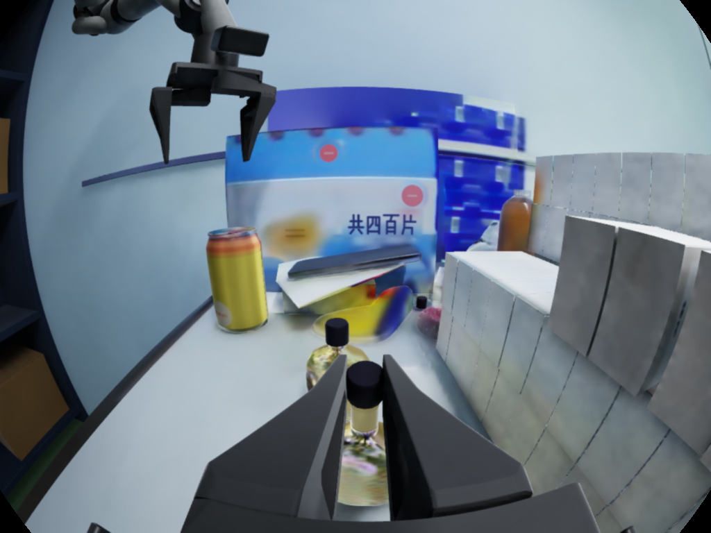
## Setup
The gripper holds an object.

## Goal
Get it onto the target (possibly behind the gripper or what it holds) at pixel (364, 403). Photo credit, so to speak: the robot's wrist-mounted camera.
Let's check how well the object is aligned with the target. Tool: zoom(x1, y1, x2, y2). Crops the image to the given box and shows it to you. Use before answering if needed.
zoom(320, 340, 420, 440)
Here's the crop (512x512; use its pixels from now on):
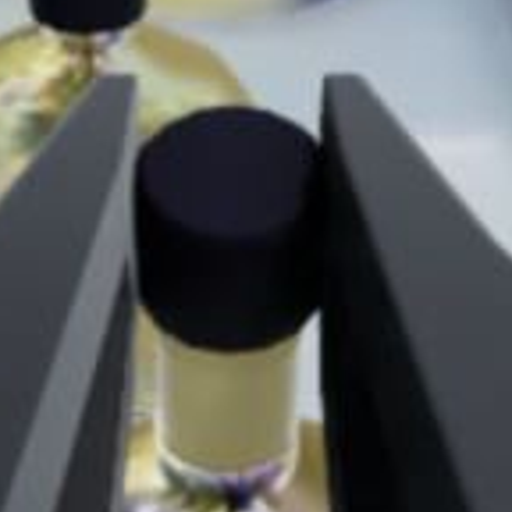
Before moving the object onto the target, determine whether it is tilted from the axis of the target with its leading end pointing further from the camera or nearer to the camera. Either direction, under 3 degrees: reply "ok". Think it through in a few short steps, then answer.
If it were straight, the object would be seen about 49° from end-on
It's seen about 38° from end-on
Its tail end leans 49 - 38 = 11° nearer to the camera, so its leading end points further from the camera
Answer: further
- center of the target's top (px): (229, 326)
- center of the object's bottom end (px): (230, 282)
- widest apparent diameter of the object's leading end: 191 px
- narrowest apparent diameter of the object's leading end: 145 px
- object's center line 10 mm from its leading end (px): (232, 202)
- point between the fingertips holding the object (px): (230, 131)
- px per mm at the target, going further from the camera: 8.2
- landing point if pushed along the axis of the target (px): (230, 310)
